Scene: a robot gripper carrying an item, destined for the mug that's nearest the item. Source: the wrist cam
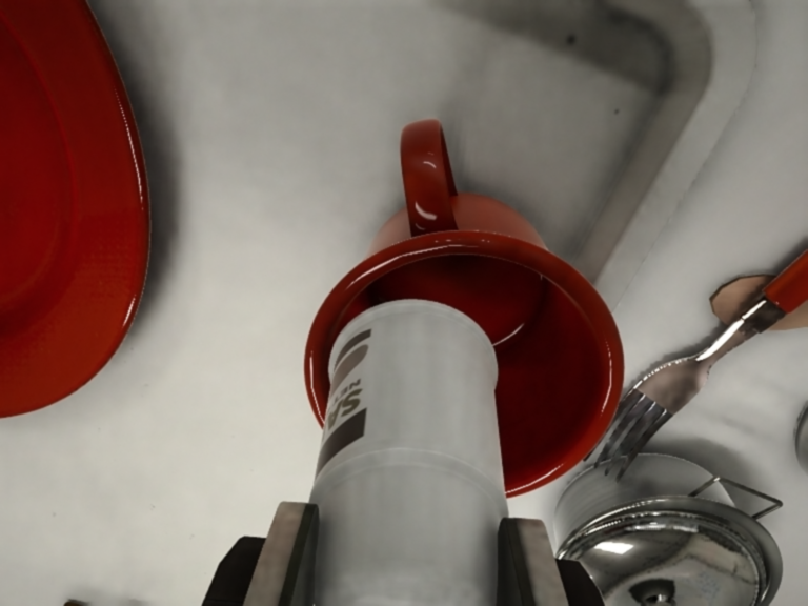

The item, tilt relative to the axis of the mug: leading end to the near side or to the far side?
Near side
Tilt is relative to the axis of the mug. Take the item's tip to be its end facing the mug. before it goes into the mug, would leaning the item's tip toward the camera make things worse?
yes
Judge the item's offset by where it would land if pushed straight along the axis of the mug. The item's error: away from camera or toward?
Toward the camera.
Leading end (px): (412, 370)
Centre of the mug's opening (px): (460, 388)
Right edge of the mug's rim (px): (605, 400)
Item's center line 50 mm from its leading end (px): (407, 531)
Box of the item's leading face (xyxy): [330, 298, 496, 432]
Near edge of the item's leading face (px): (416, 298)
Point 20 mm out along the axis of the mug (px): (460, 433)
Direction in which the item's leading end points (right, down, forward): [0.04, -0.50, 0.87]
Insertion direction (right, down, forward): [0.10, -0.42, 0.90]
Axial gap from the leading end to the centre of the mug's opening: 5.0 mm
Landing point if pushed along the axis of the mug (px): (414, 361)
